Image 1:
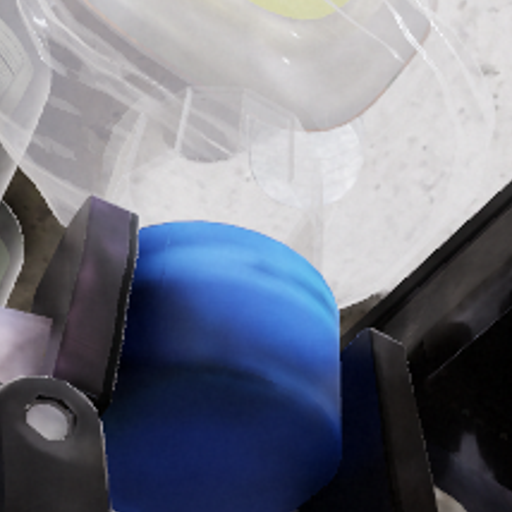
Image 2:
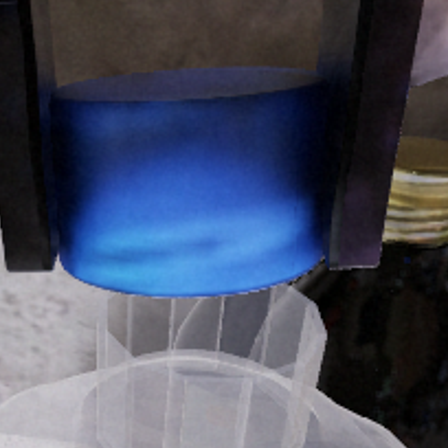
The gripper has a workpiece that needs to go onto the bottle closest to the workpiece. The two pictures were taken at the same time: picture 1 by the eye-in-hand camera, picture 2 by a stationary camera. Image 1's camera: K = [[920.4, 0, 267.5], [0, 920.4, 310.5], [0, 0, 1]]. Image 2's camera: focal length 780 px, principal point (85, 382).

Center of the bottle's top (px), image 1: (211, 249)
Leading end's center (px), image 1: (205, 315)
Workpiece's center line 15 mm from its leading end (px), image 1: (196, 392)
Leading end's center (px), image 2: (189, 254)
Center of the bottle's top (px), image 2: (209, 316)
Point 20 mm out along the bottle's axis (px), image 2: (221, 198)
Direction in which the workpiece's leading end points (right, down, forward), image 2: [0.07, 0.89, 0.45]
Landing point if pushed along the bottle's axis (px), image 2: (185, 294)
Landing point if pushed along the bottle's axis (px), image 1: (209, 288)
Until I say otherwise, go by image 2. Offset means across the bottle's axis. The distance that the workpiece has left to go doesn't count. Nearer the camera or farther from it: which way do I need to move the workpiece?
Nearer the camera.
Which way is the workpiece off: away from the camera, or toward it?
away
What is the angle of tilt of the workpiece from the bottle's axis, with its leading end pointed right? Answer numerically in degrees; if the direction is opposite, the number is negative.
5
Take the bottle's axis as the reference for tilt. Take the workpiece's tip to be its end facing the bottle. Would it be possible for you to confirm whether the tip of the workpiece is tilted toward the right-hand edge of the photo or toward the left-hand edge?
It is tilted toward the right-hand edge.
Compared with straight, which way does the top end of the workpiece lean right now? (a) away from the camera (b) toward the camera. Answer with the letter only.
a
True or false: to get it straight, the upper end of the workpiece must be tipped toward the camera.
True
